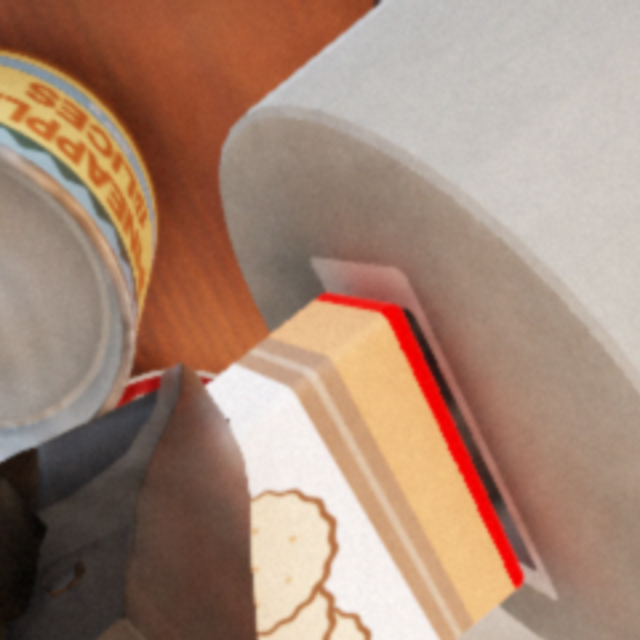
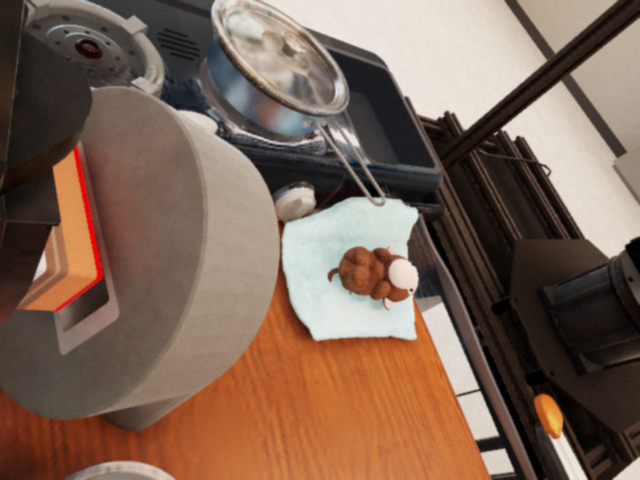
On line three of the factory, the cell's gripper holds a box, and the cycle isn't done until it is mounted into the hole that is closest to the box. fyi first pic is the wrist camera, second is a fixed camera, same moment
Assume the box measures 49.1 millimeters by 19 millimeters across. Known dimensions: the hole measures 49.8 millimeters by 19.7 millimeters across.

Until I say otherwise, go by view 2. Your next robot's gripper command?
Move the box 5.7 mm down in the image and 1.1 mm farther from the camera. Then guide it straight in.
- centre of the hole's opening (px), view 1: x=441, y=440
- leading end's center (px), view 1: x=433, y=441
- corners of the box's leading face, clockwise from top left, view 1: x=323, y=280, x=403, y=301, x=533, y=585, x=454, y=536
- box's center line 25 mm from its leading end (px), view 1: x=293, y=555
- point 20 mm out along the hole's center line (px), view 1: x=337, y=530
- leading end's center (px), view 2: x=69, y=221
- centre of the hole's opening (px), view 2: x=71, y=242
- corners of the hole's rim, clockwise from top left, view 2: x=38, y=189, x=79, y=158, x=110, y=304, x=62, y=333
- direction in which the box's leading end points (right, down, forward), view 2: [0.41, 0.20, 0.89]
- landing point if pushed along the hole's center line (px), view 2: x=78, y=223
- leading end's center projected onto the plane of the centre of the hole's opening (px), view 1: x=449, y=428
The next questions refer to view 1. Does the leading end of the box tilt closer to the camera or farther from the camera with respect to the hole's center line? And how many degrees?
farther, 1°
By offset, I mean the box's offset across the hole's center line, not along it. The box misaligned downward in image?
No
